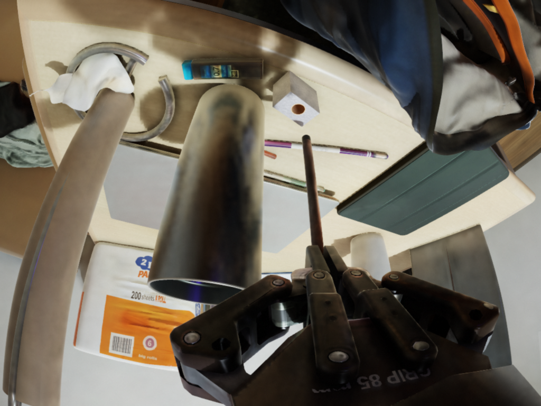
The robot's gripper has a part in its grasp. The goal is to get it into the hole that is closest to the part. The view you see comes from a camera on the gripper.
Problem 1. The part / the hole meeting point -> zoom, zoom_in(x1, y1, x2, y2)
zoom_in(240, 90, 340, 190)
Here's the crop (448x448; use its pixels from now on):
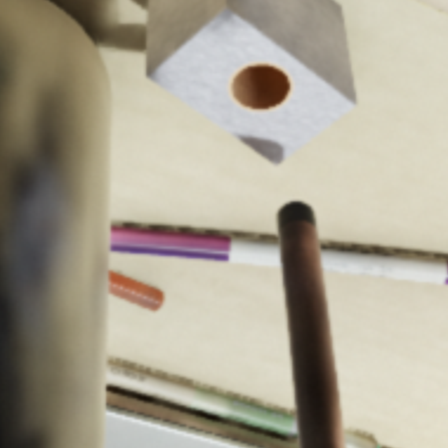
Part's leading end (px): (295, 213)
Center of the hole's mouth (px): (260, 87)
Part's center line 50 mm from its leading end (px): (317, 403)
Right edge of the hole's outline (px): (290, 85)
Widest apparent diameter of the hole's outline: 59 px
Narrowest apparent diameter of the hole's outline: 45 px
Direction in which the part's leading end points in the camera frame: [0.01, -0.81, 0.59]
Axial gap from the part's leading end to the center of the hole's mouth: 18.1 mm
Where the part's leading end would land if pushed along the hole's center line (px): (290, 153)
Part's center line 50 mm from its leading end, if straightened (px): (310, 417)
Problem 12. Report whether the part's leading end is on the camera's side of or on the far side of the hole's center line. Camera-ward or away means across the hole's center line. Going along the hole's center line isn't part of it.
Far side
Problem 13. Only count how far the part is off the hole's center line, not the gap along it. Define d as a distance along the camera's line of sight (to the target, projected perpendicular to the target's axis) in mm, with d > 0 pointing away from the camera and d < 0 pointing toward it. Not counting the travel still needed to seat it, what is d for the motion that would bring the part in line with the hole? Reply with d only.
-18.3
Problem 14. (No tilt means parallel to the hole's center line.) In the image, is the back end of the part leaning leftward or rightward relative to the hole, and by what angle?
Rightward, 2°
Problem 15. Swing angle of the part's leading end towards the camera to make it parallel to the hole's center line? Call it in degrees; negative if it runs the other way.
4
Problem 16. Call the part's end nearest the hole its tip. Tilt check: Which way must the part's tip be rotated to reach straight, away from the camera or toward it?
The tip must be rotated 4° toward the camera.
